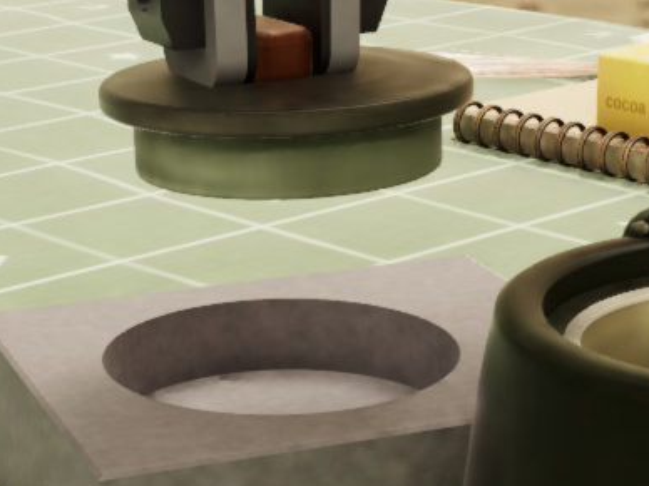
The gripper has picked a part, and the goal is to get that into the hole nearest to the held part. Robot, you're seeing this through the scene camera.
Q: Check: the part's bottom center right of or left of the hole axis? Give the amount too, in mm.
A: right, 1.8 mm
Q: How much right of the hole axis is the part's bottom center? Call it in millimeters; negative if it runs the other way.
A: 1.8
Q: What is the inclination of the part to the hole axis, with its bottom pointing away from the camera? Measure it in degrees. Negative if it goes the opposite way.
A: -1
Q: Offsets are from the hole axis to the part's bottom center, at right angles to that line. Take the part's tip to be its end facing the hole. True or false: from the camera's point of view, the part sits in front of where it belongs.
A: True
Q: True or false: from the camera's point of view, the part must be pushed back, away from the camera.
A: True
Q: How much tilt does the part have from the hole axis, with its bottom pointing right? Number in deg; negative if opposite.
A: 1
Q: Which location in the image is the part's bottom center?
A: (289, 164)
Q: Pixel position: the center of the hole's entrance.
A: (281, 351)
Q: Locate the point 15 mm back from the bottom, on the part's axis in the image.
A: (285, 71)
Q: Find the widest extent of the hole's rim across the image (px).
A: 357 px
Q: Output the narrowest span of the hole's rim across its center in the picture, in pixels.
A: 116 px
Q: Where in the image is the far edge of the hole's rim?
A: (281, 298)
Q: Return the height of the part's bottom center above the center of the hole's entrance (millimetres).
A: 34.4 mm
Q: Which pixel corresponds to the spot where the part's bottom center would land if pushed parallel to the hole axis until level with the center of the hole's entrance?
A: (292, 366)
